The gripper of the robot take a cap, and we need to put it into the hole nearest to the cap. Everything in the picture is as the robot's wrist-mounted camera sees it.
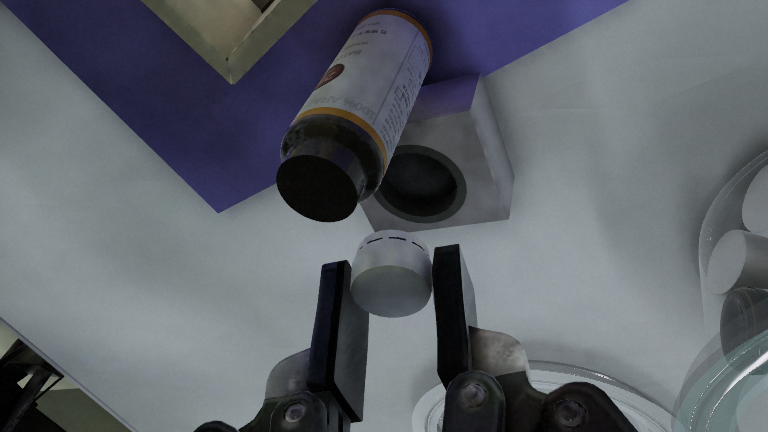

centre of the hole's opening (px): (416, 186)
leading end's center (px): (393, 256)
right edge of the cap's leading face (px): (429, 263)
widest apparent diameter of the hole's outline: 81 px
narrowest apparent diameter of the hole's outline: 61 px
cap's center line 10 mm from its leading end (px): (391, 283)
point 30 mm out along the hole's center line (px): (394, 254)
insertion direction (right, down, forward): [0.24, -0.66, 0.71]
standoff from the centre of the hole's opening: 29 mm
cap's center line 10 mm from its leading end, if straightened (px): (384, 282)
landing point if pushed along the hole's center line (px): (414, 192)
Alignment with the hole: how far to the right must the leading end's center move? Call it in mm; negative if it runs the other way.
0
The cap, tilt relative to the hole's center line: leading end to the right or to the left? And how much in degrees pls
left, 10.3 degrees
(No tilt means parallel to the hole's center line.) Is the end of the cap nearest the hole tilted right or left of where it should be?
left
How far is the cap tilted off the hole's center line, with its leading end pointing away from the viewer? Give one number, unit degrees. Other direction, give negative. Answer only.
3.1
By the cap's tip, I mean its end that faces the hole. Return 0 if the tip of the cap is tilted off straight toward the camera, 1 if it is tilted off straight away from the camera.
1
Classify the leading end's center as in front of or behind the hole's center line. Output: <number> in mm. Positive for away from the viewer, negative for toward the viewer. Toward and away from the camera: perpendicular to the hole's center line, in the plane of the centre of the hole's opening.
3
